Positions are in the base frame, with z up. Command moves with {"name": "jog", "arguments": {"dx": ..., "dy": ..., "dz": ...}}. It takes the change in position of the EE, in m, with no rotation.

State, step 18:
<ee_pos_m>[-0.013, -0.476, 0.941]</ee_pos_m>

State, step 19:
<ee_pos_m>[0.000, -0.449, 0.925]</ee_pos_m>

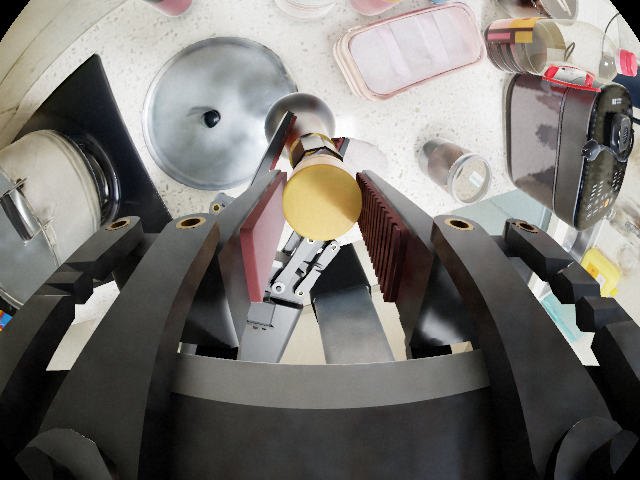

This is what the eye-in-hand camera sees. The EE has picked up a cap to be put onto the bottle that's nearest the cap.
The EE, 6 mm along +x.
{"name": "jog", "arguments": {"dx": 0.006, "dy": 0.000, "dz": 0.000}}

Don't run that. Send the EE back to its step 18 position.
{"name": "jog", "arguments": {"dx": -0.013, "dy": -0.027, "dz": 0.016}}
